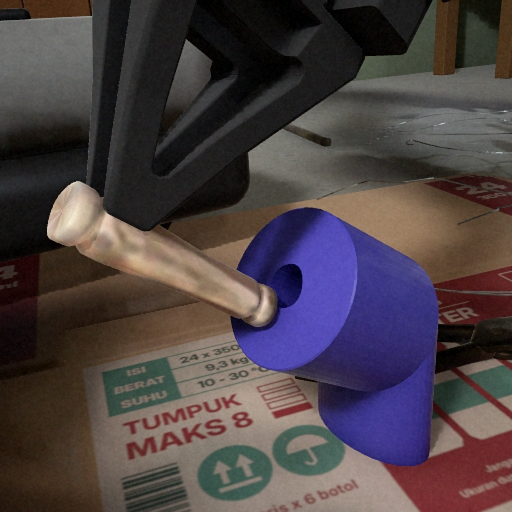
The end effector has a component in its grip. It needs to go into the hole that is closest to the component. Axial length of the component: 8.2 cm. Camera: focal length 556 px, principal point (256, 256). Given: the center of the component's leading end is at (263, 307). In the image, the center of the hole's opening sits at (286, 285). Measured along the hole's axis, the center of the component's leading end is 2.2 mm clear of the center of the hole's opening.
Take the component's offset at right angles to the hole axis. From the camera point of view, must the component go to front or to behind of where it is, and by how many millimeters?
To front, 5 mm
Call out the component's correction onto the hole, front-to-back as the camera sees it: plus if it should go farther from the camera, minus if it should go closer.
-5 mm
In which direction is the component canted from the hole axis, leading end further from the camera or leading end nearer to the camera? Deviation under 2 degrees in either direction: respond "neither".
neither
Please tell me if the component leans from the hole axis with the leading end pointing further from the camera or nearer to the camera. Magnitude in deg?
further, 1 degree
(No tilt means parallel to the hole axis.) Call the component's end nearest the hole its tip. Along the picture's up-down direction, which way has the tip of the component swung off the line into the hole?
Downward
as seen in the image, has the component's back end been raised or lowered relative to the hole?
it's been raised.
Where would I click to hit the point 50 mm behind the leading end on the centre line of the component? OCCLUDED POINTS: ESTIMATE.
(156, 255)
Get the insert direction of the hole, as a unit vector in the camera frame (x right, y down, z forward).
[0.70, 0.29, 0.65]
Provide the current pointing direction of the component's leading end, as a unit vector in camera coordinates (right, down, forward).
[0.65, 0.38, 0.66]
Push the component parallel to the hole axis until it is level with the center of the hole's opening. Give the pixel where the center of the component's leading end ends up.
(267, 309)
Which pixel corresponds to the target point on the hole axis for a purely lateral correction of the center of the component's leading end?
(282, 284)
